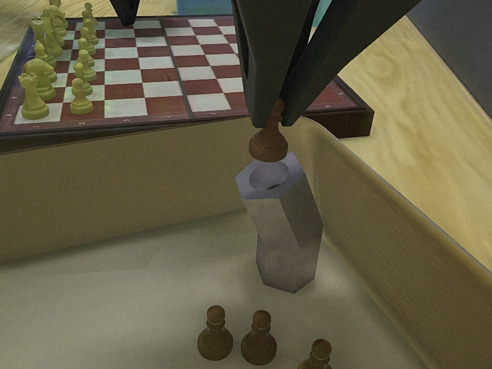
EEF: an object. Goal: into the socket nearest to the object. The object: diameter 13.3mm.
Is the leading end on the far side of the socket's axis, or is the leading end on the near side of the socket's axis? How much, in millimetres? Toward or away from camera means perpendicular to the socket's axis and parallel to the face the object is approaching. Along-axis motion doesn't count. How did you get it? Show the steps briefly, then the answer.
Leading end at x=267, y=151, socket at x=268, y=175
Gap along the axis ≈ 16.4 mm
Pushed straight in, it lands at x=281, y=186
Its miss has a component of 15.0 px to the near side
Scale that way ≈ 1.76 px/mm
Offset = 15.0 / 1.76 = 8.5 mm
=> Near side, 8.5 mm
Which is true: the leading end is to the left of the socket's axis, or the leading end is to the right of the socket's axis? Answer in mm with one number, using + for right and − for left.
2.9
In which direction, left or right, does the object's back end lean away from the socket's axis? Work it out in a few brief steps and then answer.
Leading end at x=267, y=151
10 mm back along its center line: x=270, y=126
If it were straight, that would be at x=258, y=128
The difference has a component of 12.3 px right
At about 3.11 px/mm, that's 12.3 / 3.11 = 4.0 mm
Its back end leans asin(4.0 / 10) = 24° that way, so its leading end points left
=> Right
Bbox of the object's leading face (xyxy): [248, 141, 287, 163]
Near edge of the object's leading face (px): x=272, y=163
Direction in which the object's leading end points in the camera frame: [-0.06, 0.80, 0.60]
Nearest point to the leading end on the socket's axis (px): x=254, y=141
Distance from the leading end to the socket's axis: 9.0 mm
